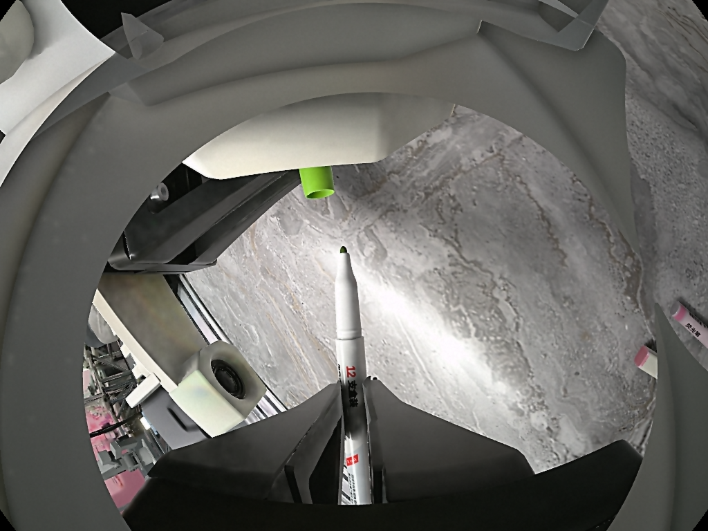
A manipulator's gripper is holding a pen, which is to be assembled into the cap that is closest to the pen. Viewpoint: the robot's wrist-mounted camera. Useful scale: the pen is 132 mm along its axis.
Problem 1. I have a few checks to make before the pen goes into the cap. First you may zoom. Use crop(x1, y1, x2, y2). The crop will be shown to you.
crop(230, 180, 440, 390)
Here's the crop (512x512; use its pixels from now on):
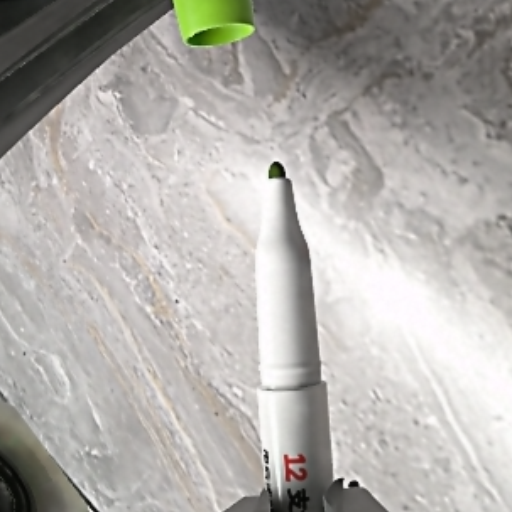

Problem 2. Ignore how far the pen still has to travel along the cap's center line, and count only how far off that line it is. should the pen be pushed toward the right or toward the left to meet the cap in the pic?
toward the left

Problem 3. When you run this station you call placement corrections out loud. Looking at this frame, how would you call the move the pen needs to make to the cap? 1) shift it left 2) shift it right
1

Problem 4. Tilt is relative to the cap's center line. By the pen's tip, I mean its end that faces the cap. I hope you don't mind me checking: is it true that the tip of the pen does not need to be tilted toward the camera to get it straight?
No

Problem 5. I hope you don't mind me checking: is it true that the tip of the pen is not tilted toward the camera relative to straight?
Yes

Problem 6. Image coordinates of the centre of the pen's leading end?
(276, 161)

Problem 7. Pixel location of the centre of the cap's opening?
(219, 35)

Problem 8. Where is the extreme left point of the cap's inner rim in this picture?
(187, 42)

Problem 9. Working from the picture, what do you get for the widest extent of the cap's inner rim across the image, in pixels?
64 px

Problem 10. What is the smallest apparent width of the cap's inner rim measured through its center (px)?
17 px

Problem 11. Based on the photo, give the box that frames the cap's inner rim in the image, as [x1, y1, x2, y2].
[188, 24, 250, 45]

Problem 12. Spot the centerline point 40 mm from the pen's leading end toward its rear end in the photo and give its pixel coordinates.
(295, 435)

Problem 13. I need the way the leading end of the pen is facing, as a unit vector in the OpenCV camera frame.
[-0.07, -0.99, 0.10]

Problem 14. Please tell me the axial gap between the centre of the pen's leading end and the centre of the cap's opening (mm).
20 mm

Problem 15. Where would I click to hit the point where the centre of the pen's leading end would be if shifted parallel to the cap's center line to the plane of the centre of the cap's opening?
(249, 29)

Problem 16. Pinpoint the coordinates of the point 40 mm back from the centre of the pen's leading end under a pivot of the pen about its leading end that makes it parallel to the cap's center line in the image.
(330, 426)
